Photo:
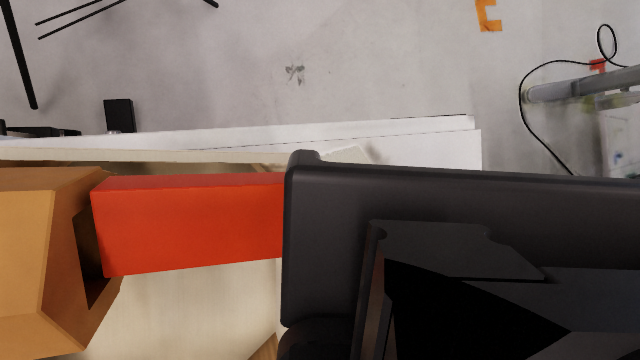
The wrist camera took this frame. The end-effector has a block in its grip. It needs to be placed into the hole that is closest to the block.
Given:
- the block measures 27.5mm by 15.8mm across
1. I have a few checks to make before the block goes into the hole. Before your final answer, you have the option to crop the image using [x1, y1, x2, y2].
[0, 0, 360, 360]
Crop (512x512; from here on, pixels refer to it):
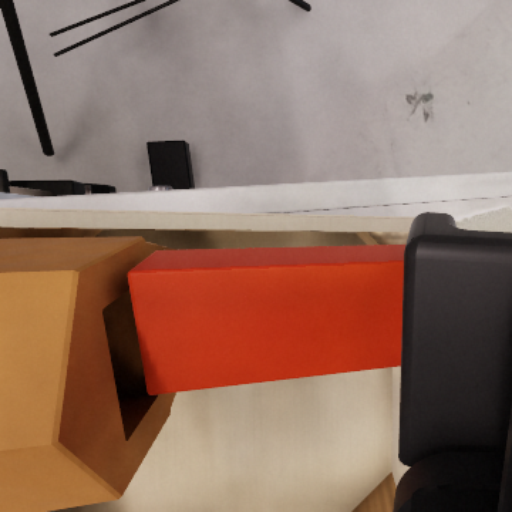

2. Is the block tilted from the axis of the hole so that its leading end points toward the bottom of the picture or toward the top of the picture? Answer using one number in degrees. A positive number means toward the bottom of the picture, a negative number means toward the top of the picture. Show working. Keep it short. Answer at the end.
Leading end at (150, 320)
50 mm back along its center line: (383, 304)
If it were straight, that would be at (383, 305)
The difference has a component of 1.4 px toward the top of the picture
At about 3.99 px/mm, that's 1.4 / 3.99 = 0.4 mm
Its rear end leans asin(0.4 / 50) = 0° that way
=> 0

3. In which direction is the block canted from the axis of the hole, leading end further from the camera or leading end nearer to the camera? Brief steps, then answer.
If it were straight, the block would be seen about 70° from end-on
It's seen about 72° from end-on
Its rear end leans 72 - 70 = 2° further from the camera, so its leading end points nearer to the camera
=> nearer

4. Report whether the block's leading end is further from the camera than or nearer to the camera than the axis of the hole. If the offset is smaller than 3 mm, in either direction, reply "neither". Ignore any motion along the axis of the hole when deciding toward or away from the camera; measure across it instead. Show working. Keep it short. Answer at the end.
Leading end at (150, 320), hole at (134, 357)
Gap along the axis ≈ 3.6 mm
Pushed straight in, it lands at (131, 321)
Its miss has a component of 4.1 px nearer to the camera
Scale that way ≈ 2.17 px/mm
Offset = 4.1 / 2.17 = 1.9 mm
=> neither
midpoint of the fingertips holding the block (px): (447, 289)
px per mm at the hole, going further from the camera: 2.2
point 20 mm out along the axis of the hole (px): (236, 349)
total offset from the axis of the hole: 7.9 mm
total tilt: 2°
